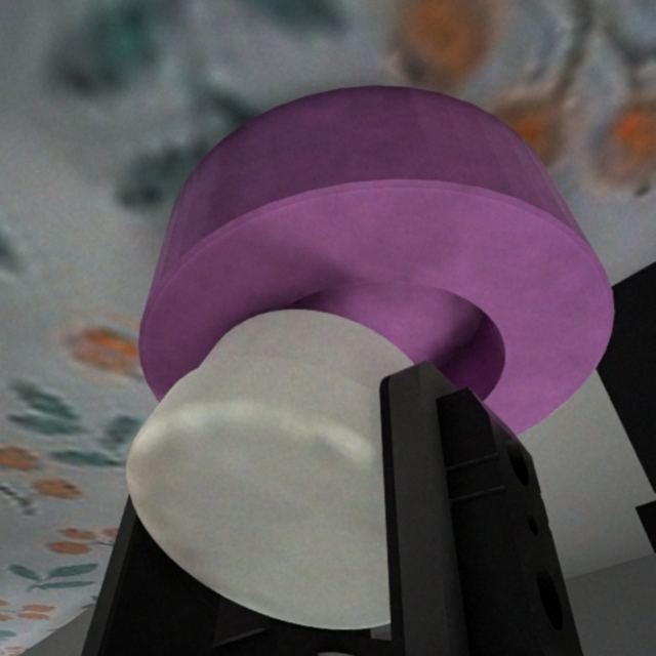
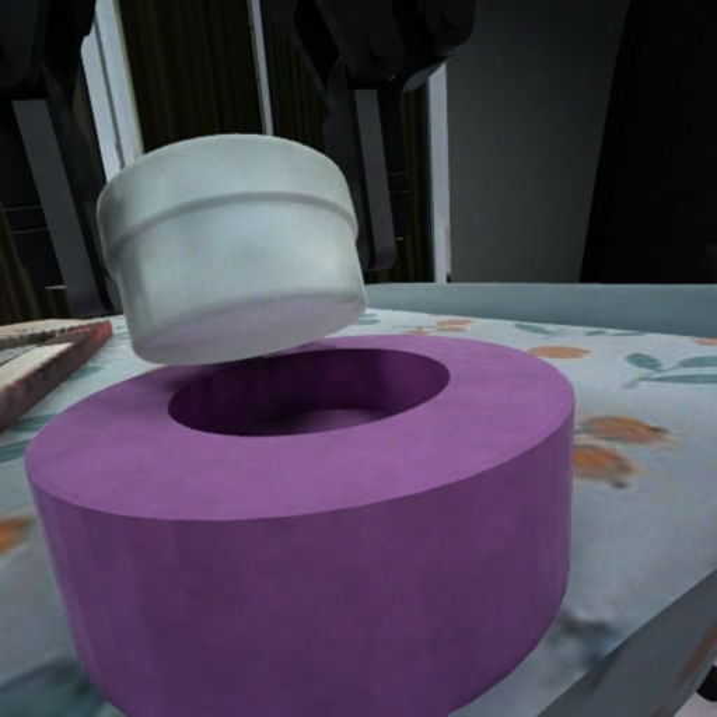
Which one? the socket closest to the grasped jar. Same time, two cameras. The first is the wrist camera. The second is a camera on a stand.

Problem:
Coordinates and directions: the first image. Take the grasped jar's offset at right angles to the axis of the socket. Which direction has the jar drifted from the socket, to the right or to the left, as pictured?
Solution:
It has drifted to the left.
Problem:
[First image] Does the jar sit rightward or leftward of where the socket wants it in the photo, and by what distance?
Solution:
Leftward, 12 mm
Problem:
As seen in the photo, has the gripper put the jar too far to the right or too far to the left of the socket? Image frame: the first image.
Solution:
It has put it too far to the left.
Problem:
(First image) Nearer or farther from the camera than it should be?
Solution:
nearer
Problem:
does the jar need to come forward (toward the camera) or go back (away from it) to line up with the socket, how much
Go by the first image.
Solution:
back, 2 mm
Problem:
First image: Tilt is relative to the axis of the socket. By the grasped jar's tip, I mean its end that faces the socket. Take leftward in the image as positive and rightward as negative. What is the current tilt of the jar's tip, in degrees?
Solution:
-15°
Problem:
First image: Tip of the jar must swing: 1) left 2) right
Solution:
1
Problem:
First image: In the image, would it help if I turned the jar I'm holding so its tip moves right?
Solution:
No
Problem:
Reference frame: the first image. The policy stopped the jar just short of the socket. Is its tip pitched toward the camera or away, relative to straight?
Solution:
Its tip is pitched away from the camera.
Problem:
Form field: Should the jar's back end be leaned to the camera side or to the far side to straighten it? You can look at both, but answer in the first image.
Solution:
The back end should be leaned 16° to the far side.
